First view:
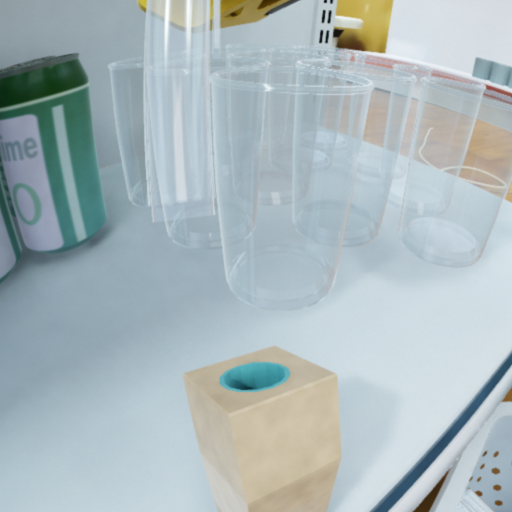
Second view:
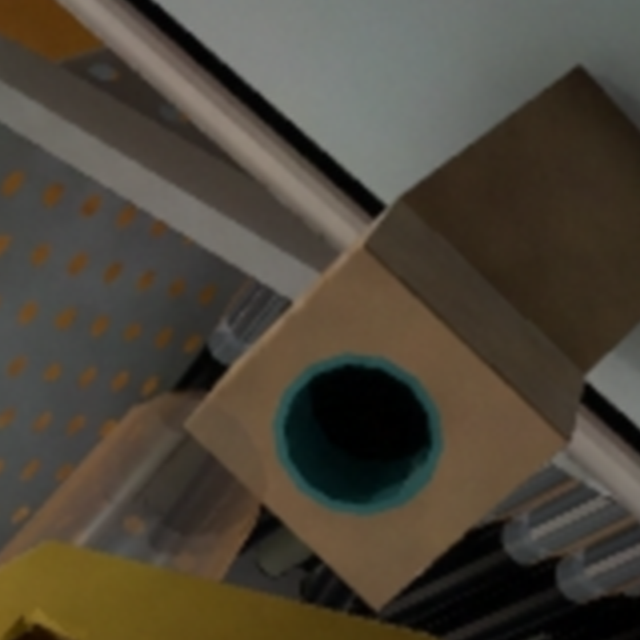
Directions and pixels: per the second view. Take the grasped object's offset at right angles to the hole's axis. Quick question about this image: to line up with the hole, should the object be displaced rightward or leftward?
It should be displaced rightward.
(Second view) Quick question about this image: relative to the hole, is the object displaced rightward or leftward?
It's displaced leftward.
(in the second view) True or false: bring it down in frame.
True
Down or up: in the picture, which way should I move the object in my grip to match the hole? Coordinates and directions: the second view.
down
